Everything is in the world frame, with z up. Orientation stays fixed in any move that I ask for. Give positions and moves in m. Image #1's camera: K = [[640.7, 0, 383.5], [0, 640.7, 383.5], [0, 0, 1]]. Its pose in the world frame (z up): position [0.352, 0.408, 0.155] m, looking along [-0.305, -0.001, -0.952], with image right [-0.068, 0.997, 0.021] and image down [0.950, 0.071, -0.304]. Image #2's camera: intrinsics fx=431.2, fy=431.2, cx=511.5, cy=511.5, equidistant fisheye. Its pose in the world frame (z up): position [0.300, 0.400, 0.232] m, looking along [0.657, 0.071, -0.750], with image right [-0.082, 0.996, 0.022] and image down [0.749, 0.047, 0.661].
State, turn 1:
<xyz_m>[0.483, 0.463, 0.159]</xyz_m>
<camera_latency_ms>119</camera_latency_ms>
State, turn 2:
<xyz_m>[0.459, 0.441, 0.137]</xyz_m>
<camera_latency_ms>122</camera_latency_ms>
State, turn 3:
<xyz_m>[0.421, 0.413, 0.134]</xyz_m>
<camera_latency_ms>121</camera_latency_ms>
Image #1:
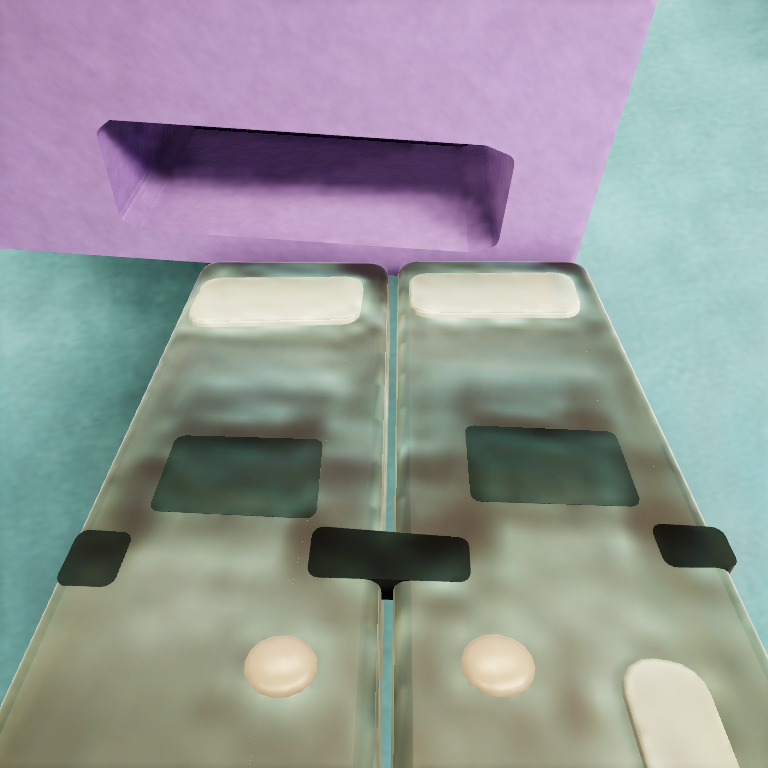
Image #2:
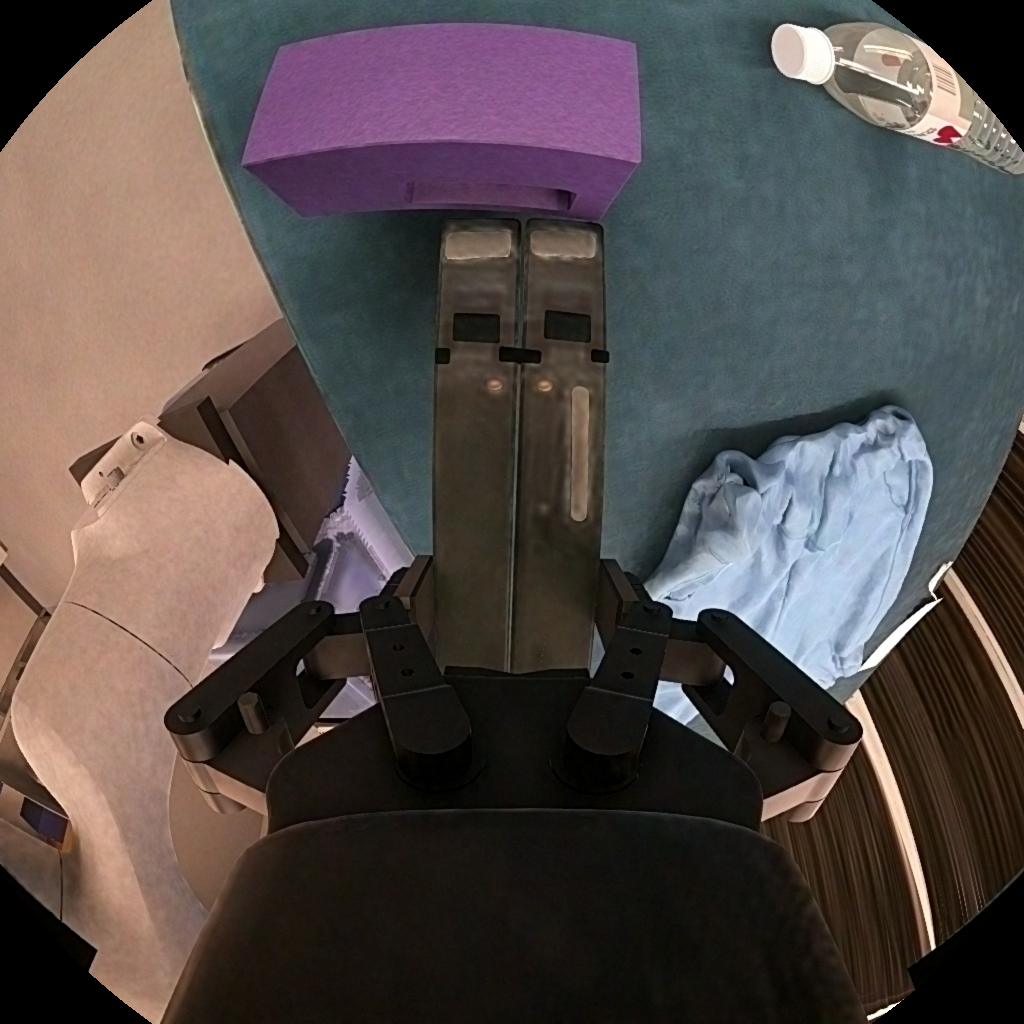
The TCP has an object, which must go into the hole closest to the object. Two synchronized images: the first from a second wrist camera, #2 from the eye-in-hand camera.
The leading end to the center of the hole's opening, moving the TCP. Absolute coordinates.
[0.410, 0.399, 0.145]
